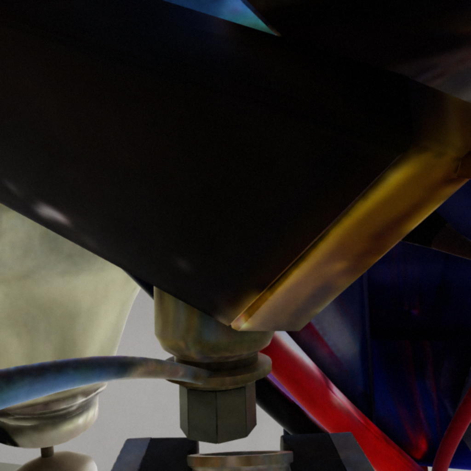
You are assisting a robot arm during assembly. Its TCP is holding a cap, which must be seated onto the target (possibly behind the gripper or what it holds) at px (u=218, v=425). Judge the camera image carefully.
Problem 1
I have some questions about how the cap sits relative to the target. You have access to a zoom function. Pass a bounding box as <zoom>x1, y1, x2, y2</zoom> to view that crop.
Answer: <zoom>150, 261, 360, 471</zoom>
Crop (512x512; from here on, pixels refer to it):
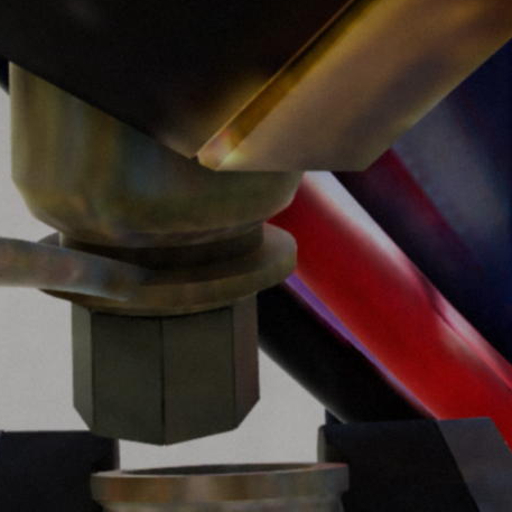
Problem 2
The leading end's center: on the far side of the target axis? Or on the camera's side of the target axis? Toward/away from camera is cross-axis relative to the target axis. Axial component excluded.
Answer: Far side
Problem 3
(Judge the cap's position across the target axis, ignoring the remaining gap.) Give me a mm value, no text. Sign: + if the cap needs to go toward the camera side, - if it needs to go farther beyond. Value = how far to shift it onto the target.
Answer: 2.6
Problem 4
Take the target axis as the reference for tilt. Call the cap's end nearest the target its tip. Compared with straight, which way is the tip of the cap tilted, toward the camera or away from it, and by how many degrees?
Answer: Away from the camera, 23°
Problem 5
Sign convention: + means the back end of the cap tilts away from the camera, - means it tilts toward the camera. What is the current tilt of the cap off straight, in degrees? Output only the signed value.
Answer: -23
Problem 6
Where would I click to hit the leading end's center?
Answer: (219, 468)
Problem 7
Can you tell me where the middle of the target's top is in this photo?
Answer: (166, 402)
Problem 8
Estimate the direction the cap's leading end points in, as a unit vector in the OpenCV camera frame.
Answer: [-0.03, -0.89, 0.45]
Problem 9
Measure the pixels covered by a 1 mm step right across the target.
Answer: 13.5
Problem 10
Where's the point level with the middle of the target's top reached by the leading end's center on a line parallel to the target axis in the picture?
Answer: (216, 385)
